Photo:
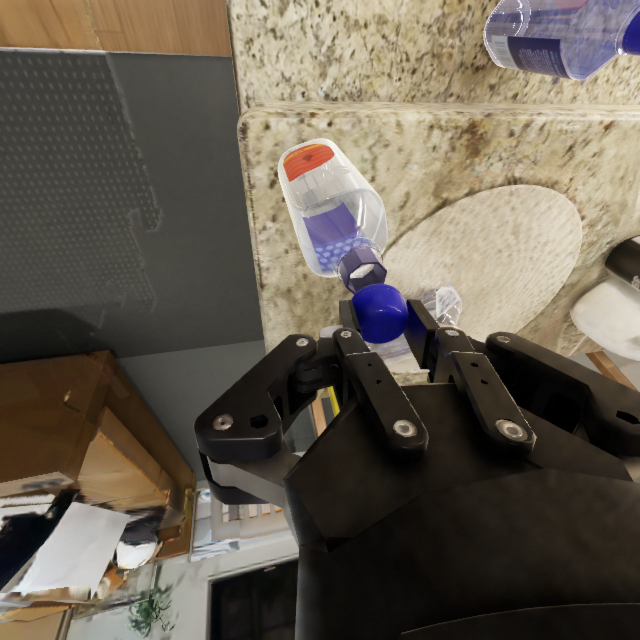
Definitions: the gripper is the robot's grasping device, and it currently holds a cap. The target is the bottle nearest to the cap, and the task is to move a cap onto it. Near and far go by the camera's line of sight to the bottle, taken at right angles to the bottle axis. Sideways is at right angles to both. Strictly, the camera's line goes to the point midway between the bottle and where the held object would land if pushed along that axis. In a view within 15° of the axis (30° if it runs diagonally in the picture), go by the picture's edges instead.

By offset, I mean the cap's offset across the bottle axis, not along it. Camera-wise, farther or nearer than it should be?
Farther
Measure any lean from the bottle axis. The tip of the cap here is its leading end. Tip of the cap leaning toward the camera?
No
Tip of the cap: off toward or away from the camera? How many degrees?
Away, 5°
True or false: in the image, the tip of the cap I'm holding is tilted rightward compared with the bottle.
True
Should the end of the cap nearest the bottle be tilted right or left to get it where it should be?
left
